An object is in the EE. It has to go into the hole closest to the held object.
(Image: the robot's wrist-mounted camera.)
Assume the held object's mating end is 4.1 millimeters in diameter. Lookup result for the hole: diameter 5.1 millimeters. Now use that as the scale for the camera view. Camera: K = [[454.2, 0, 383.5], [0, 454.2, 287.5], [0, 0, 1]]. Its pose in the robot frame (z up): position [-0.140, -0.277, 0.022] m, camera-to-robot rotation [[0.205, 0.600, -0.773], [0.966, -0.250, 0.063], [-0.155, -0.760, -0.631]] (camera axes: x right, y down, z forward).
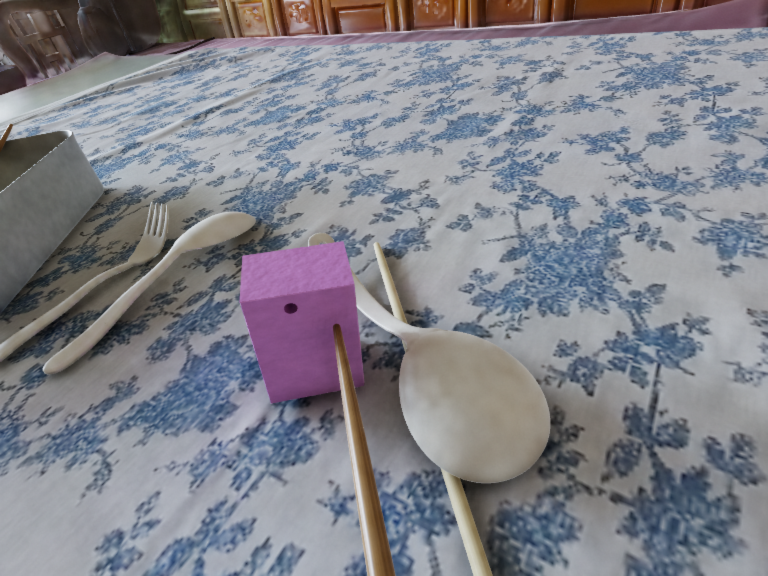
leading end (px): (336, 325)
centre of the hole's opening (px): (290, 308)
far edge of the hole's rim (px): (291, 313)
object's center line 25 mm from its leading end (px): (343, 367)
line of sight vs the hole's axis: 40°
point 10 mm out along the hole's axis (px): (292, 326)
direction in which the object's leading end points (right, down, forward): [-0.19, -0.50, 0.85]
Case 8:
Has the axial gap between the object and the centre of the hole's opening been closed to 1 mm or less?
no
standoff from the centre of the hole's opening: 3.1 mm
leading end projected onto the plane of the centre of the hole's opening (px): (335, 320)
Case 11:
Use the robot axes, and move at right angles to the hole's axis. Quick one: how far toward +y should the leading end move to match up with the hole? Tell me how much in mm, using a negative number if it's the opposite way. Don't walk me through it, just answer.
-14.7
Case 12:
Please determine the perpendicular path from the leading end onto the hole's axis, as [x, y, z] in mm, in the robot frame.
[0.0, -14.7, 11.7]
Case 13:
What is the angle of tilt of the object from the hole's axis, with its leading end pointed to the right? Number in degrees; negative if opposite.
1
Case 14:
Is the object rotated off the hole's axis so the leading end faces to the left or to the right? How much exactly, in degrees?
1° right
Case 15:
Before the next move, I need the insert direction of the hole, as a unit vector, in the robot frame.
[-1.00, 0.00, 0.00]
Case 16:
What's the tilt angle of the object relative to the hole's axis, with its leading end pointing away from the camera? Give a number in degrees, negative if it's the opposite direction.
7
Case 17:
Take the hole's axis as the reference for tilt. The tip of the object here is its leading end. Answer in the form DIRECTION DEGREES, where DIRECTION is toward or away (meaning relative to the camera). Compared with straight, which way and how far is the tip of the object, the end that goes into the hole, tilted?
away 7
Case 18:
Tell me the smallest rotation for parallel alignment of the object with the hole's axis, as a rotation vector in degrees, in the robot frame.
[0, 7, 0]
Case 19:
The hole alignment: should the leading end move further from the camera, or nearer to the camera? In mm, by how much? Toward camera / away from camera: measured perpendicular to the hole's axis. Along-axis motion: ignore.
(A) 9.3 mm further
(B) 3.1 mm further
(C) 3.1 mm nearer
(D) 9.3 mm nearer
D
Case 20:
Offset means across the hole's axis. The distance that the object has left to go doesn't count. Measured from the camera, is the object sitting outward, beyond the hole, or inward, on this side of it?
Outward
